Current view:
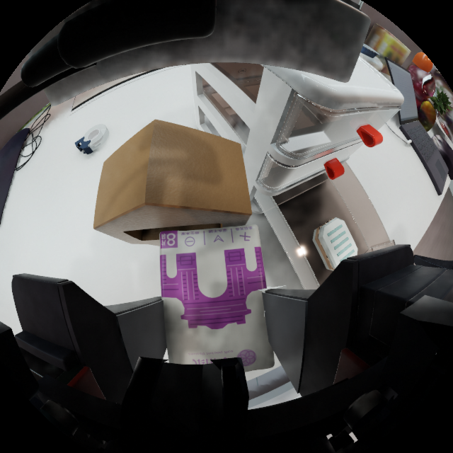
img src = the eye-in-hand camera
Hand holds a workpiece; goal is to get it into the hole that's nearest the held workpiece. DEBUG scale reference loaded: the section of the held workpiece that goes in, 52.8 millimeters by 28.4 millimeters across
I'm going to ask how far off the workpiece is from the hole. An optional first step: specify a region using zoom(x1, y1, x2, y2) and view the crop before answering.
zoom(50, 160, 300, 410)
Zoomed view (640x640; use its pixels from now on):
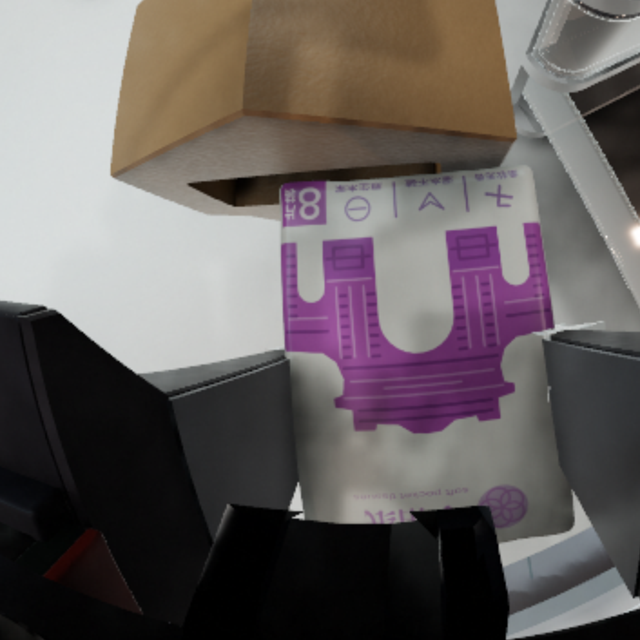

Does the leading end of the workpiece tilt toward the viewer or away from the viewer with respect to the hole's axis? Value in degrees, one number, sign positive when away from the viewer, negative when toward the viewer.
6

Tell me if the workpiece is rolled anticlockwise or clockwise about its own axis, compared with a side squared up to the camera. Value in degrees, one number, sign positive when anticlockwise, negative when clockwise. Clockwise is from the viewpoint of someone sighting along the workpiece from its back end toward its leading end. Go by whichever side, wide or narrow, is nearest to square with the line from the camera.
1

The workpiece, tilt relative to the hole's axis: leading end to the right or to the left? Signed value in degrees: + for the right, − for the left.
1

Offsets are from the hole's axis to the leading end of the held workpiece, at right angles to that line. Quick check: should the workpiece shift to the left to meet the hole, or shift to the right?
It should shift to the left.

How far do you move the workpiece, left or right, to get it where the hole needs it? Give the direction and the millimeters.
20 mm left
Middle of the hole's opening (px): (319, 187)
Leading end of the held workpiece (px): (407, 190)
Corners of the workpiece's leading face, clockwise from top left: (276, 181), (533, 159), (511, 197), (309, 214)
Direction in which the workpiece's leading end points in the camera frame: [-0.10, -0.94, 0.33]
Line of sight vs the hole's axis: 77 degrees
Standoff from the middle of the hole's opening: 2 mm
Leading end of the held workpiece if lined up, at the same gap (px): (319, 194)
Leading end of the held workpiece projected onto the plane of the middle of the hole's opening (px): (406, 184)
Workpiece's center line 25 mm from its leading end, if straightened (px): (416, 302)
